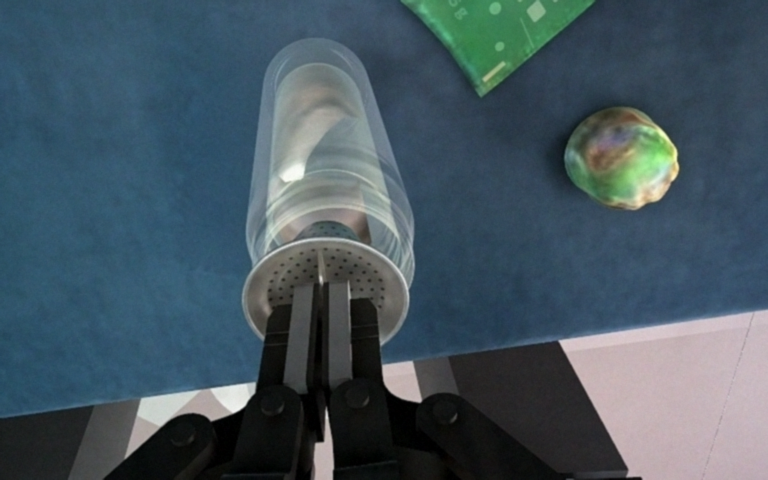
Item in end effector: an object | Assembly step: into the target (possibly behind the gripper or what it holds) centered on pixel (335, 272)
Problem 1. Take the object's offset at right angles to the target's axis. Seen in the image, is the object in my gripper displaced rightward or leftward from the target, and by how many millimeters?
Leftward, 1.7 mm
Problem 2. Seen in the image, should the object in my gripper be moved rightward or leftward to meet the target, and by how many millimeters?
Rightward, 1.7 mm
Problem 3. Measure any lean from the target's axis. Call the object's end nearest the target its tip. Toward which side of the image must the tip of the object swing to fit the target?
Left
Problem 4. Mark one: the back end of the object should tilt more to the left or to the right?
right
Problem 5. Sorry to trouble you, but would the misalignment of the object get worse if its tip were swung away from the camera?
No
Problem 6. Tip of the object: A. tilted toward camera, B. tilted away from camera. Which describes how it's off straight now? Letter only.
A
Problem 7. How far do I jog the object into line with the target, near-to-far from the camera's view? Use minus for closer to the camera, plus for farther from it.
+17.3 mm
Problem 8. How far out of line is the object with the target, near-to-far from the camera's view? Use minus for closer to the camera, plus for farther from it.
-17.3 mm
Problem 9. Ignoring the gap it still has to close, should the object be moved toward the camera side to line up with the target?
No
